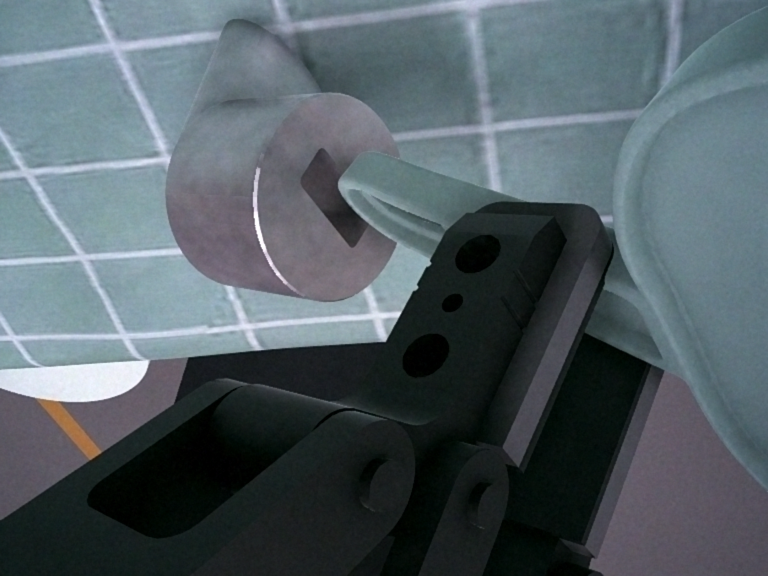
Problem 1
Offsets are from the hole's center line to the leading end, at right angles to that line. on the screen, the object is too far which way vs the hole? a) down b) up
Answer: b
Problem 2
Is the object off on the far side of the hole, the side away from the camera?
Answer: Yes
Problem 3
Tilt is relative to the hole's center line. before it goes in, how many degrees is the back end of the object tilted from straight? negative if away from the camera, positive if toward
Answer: +9°
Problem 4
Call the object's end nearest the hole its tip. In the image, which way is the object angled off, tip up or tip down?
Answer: Tip up
